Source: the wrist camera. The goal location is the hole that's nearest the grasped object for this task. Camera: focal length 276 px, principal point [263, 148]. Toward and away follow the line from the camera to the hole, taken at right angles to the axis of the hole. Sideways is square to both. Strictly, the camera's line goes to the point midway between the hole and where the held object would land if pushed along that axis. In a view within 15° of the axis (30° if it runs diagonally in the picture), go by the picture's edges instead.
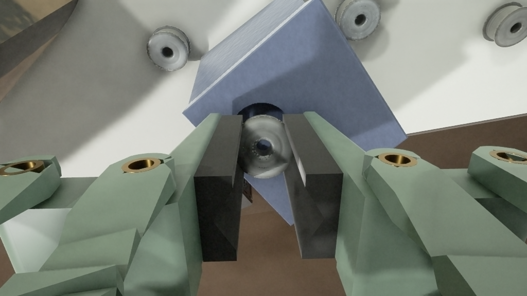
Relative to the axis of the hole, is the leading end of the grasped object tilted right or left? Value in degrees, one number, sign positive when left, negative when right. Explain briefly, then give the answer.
Leading end at [263, 143]
10 mm back along its center line: [263, 147]
If it were straight, that would be at [266, 151]
The difference has a component of 1.1 px left
At about 2.83 px/mm, that's 1.1 / 2.83 = 0.4 mm
Its back end leans asin(0.4 / 10) = 2° that way, so its leading end points right
So: -2
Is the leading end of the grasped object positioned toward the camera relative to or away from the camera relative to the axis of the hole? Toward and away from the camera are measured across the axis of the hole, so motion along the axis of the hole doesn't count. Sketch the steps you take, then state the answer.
Leading end at [263, 143], hole at [261, 133]
Gap along the axis ≈ 7.1 mm
Pushed straight in, it lands at [261, 137]
Its miss has a component of 4.1 px away from the camera
Scale that way ≈ 2.32 px/mm
Offset = 4.1 / 2.32 = 1.8 mm
So: away
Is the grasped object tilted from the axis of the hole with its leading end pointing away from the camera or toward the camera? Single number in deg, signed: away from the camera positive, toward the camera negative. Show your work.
If it were straight, the grasped object would be seen about 20° from end-on
It's seen about 9° from end-on
Its back end leans 20 - 9 = 11° toward the camera, so its leading end points away from the camera
So: 11
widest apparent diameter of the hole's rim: 61 px
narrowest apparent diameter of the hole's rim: 58 px
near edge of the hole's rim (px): [250, 104]
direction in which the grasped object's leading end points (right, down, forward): [-0.02, -0.17, 0.98]
